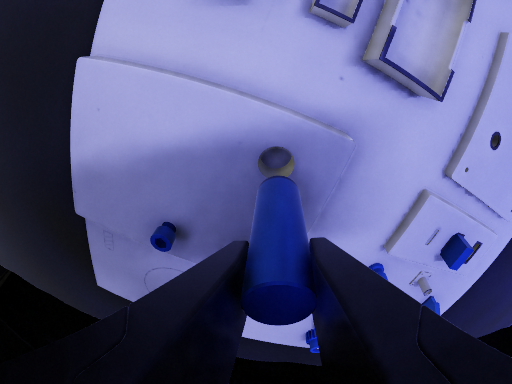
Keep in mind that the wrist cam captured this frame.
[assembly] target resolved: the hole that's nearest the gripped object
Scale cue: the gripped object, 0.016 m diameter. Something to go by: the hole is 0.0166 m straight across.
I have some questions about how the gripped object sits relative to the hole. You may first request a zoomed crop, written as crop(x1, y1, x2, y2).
crop(130, 100, 370, 340)
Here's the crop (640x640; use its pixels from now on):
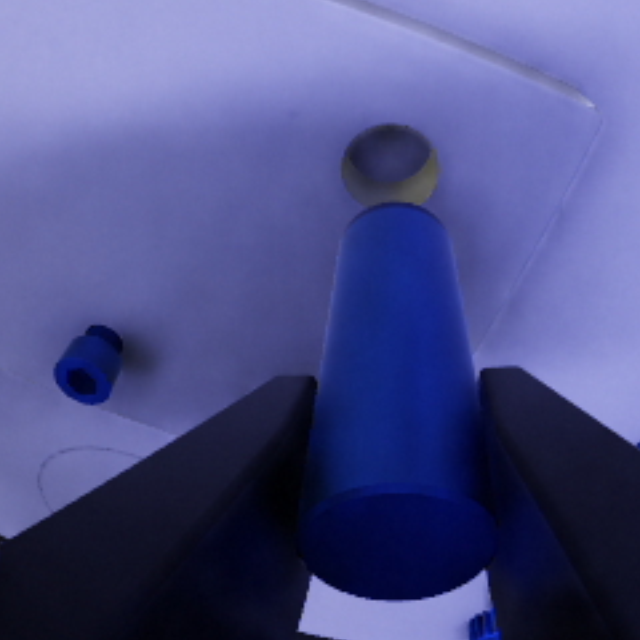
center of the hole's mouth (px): (389, 170)
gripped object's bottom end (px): (395, 252)
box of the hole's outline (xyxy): [341, 124, 438, 214]
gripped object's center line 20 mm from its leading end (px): (396, 334)
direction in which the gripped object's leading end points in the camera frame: [0.07, -0.46, 0.89]
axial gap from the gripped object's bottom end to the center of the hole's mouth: 24.5 mm
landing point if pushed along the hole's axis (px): (392, 183)

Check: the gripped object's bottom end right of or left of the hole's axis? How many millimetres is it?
0.4 mm right

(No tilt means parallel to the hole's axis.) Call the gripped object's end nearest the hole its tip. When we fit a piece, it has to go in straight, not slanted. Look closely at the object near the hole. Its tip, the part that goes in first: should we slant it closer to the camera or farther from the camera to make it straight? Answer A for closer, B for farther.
A

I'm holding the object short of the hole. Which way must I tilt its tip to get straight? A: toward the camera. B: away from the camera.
A

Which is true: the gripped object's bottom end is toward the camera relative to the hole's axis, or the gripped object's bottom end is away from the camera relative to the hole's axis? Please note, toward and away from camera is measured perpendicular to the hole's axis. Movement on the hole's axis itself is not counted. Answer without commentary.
away

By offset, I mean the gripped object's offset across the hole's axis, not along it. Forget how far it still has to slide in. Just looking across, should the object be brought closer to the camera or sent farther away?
closer

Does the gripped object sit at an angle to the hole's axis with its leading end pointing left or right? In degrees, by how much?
0°
